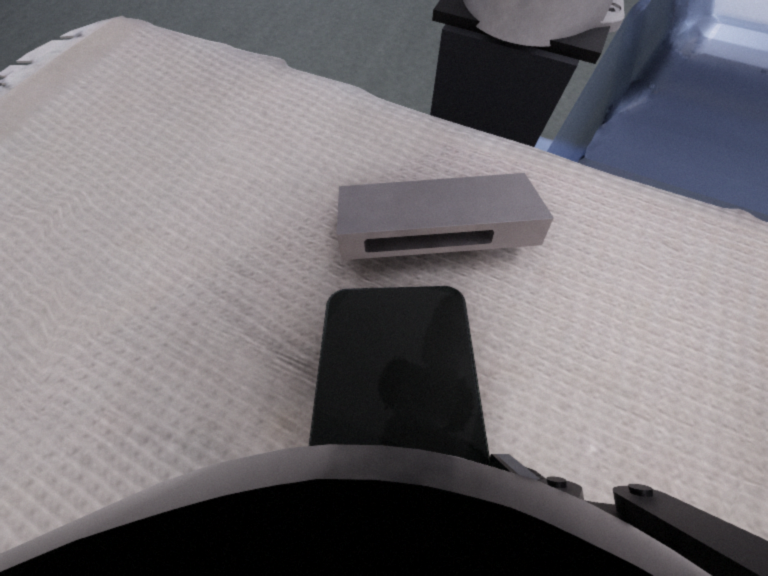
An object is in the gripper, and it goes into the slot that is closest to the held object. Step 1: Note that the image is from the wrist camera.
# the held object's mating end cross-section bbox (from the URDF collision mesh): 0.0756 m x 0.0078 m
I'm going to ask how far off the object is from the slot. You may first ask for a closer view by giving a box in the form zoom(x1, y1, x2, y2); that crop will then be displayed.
zoom(130, 176, 530, 576)
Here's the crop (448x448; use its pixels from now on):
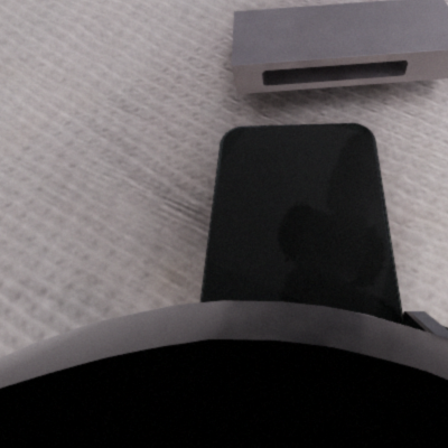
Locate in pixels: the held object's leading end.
(296, 126)
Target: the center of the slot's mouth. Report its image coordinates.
(334, 73)
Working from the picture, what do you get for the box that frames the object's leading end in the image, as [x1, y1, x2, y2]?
[231, 121, 362, 132]
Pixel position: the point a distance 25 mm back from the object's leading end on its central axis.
(297, 171)
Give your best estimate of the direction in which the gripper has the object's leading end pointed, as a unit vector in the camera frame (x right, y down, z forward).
[0.01, -0.84, 0.55]
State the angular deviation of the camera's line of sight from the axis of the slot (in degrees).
43
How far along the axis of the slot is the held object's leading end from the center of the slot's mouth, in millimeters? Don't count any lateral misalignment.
30 mm
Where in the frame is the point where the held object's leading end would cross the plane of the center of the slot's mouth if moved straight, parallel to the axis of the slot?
(292, 85)
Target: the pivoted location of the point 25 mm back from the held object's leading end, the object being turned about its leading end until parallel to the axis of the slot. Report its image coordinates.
(301, 168)
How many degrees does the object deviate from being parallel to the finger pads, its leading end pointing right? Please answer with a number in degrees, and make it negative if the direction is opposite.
0
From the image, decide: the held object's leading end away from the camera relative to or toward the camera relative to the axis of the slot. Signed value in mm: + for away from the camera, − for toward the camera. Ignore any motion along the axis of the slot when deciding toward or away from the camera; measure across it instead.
3
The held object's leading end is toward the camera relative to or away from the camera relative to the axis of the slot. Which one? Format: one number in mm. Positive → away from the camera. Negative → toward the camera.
3
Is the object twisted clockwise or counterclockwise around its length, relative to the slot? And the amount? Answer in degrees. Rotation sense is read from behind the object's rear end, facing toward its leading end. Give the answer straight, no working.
1° counterclockwise
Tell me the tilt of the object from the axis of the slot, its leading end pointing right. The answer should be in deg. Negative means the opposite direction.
5
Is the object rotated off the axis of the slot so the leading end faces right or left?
right
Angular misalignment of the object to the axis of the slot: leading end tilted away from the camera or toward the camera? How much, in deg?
6° toward
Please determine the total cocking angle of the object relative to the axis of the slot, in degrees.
8
